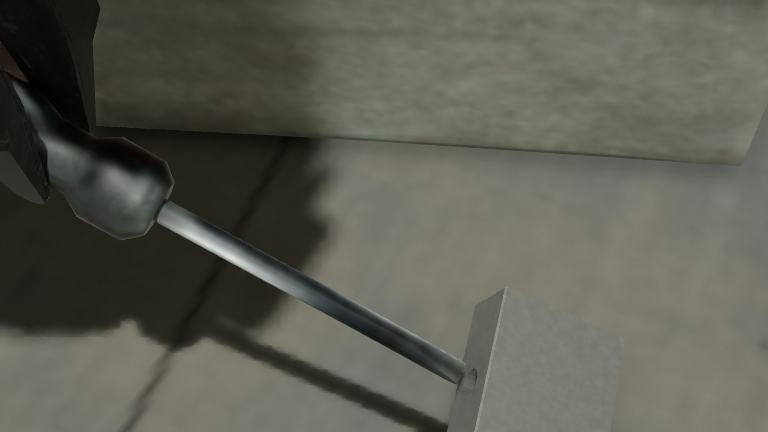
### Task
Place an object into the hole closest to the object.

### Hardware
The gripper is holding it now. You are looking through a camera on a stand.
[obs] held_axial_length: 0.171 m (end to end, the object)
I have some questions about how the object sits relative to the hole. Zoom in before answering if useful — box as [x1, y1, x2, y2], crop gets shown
[350, 282, 500, 432]
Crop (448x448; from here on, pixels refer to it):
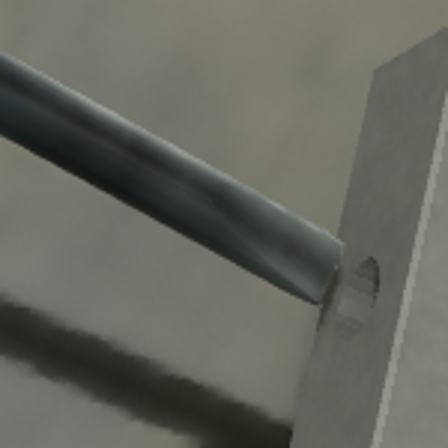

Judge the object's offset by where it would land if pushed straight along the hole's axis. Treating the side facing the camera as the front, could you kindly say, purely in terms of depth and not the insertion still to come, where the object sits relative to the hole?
In front of it

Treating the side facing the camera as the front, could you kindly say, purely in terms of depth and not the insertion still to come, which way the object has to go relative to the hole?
Toward the back

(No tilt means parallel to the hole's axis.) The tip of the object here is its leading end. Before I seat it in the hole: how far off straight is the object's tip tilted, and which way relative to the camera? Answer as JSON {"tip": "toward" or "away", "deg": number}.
{"tip": "toward", "deg": 13}

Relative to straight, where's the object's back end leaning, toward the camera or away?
It's leaning away from the camera.

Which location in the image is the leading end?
(332, 276)

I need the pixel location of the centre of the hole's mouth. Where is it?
(358, 299)

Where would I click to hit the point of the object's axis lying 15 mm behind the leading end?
(164, 181)

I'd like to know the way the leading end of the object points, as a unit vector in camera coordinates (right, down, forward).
[0.87, 0.50, 0.05]

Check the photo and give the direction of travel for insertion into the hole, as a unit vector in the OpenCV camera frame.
[0.88, 0.39, 0.28]

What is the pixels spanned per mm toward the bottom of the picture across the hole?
12.9

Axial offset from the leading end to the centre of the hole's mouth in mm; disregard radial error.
3.5 mm

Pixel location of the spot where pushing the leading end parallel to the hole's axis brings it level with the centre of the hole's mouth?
(371, 292)

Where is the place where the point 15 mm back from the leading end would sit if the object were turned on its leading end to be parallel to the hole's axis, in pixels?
(163, 205)

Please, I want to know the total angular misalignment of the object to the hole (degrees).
14
